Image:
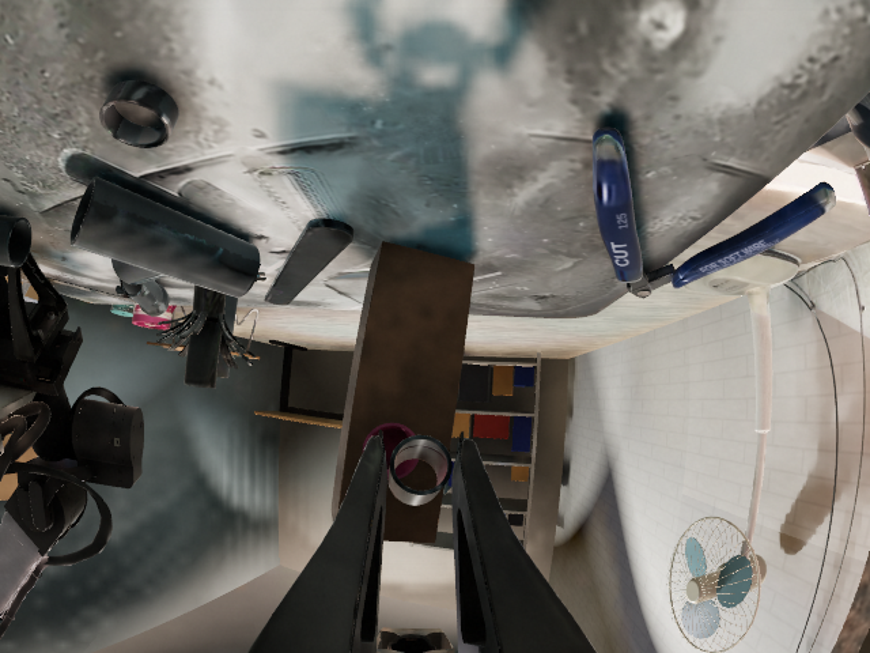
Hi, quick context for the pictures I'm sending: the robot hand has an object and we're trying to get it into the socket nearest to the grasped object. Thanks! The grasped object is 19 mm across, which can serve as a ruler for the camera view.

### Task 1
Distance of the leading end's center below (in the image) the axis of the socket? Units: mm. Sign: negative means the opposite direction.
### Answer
6.2

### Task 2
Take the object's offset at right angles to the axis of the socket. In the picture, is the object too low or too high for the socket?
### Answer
It's too low in the picture.

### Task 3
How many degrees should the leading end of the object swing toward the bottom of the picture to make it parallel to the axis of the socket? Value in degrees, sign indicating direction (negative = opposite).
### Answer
-26.3

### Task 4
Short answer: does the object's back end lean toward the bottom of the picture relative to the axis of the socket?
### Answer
No

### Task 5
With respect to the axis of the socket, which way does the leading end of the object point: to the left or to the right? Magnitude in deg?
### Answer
8.1 degrees right

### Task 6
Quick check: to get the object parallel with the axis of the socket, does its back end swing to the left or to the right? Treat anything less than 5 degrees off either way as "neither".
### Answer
Right

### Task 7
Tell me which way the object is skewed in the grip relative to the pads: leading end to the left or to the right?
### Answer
Left
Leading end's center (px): (414, 480)
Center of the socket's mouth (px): (391, 451)
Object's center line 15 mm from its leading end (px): (418, 471)
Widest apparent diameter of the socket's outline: 52 px
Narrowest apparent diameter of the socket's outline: 50 px
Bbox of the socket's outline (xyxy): [365, 425, 417, 477]
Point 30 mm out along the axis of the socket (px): (408, 466)
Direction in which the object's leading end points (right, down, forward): [-0.13, 0.57, 0.81]
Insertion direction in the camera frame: [-0.30, 0.14, 0.94]
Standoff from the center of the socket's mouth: 25.9 mm
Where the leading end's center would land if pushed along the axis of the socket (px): (399, 465)
